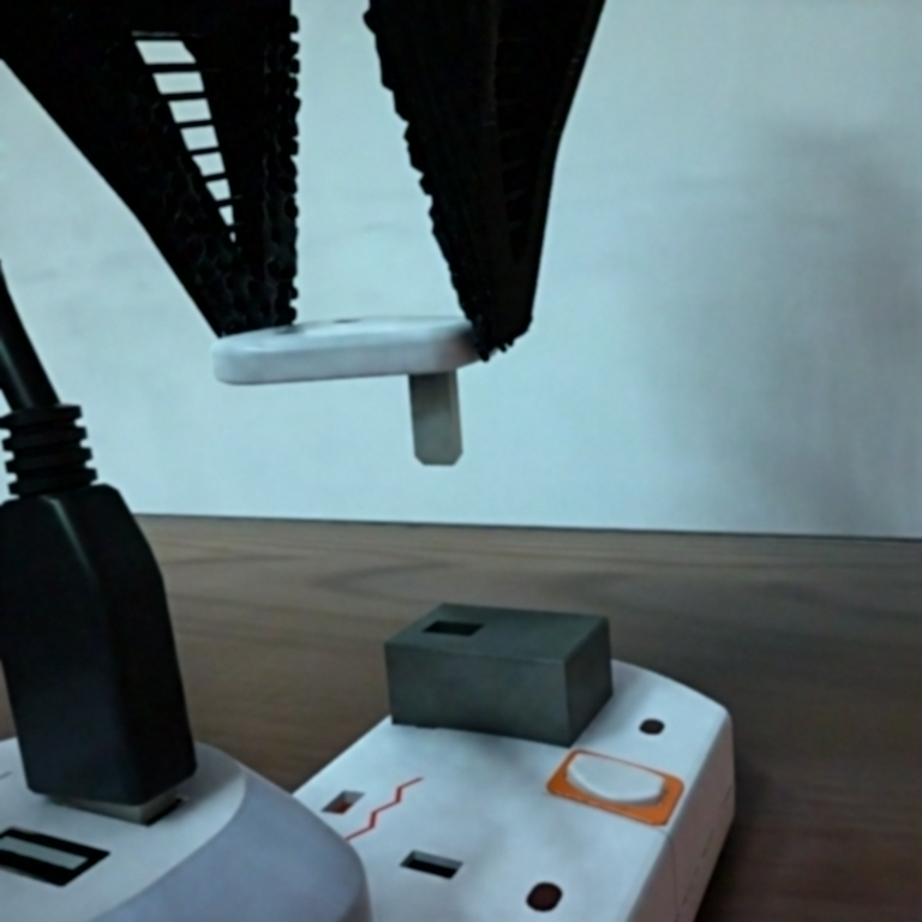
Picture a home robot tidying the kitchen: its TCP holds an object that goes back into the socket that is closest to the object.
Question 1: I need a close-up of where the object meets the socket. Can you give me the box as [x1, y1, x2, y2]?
[230, 250, 760, 780]
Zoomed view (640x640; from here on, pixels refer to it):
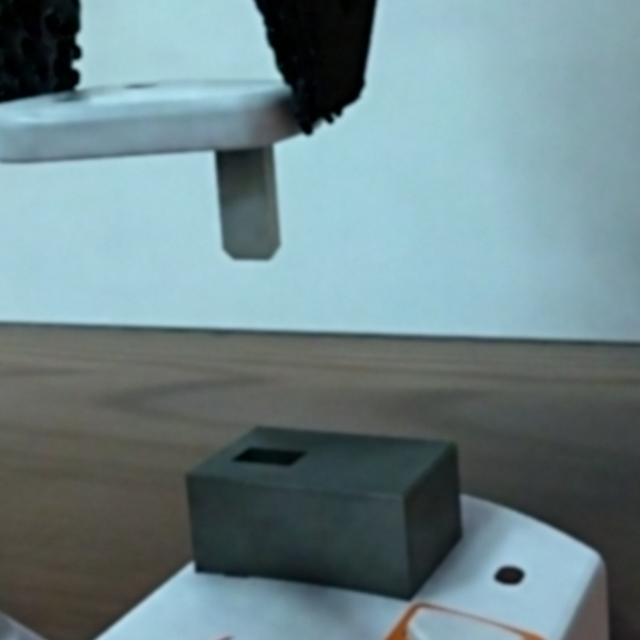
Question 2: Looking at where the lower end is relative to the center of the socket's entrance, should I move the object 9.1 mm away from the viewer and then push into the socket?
No. Swing the object's upper end 3° away from the viewer, pivoting on its lower end. Twist it 3° clockwise, as seen from its upper end. Then make that move, and guide it straight in.
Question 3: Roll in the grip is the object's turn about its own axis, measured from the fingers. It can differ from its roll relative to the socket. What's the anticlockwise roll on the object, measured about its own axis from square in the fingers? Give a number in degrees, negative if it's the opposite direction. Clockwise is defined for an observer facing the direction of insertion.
2
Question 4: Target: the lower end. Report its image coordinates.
(252, 259)
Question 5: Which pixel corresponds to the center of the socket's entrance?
(269, 456)
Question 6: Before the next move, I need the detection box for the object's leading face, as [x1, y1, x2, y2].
[224, 255, 281, 262]
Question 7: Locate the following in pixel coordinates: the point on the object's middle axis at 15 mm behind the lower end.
(244, 159)
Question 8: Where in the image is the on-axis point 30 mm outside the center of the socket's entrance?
(253, 273)
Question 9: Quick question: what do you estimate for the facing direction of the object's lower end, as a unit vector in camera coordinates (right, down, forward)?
[0.07, 0.97, 0.22]
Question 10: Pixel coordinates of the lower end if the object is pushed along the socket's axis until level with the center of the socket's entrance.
(271, 476)
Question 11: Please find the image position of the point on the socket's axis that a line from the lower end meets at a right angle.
(251, 249)
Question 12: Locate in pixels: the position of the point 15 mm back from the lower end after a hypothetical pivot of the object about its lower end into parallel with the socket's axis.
(244, 158)
